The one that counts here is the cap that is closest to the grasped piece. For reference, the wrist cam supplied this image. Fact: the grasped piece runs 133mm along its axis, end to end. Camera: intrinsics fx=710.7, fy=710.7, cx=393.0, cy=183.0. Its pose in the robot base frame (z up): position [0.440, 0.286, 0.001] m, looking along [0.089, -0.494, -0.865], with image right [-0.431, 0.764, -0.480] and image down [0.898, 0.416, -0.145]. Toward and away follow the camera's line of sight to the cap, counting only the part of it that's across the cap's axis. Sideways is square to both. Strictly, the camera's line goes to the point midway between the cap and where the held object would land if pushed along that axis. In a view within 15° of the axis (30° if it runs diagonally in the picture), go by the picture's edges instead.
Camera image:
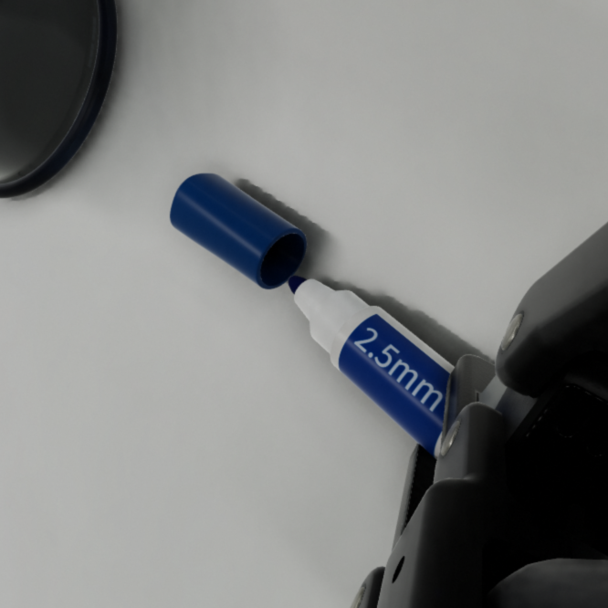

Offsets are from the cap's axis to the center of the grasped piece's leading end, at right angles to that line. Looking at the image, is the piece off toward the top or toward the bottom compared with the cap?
It's off toward the bottom of the image.
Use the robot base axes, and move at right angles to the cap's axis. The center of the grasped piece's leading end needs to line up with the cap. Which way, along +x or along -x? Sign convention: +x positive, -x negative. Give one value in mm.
-3
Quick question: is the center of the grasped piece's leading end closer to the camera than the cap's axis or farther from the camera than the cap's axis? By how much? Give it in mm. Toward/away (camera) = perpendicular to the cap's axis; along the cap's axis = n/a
farther, 1 mm
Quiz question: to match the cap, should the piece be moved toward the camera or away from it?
Toward it
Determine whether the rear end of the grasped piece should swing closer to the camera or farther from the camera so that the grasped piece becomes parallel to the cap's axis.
farther
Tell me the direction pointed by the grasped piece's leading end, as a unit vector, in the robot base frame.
[-0.05, -0.99, -0.11]
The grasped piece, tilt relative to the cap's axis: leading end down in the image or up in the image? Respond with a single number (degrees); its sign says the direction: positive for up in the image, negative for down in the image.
4.7
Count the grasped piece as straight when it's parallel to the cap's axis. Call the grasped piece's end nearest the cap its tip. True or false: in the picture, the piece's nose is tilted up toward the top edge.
True
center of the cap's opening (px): (283, 259)
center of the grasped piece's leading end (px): (290, 278)
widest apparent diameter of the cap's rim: 60 px
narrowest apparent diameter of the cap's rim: 32 px
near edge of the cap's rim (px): (269, 250)
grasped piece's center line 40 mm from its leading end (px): (409, 381)
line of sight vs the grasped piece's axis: 52.6°
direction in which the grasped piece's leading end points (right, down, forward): [-0.69, -0.44, 0.58]
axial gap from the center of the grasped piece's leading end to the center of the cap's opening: 4 mm
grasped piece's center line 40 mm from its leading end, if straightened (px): (425, 371)
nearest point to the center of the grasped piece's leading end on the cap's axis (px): (293, 267)
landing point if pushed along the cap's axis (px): (279, 270)
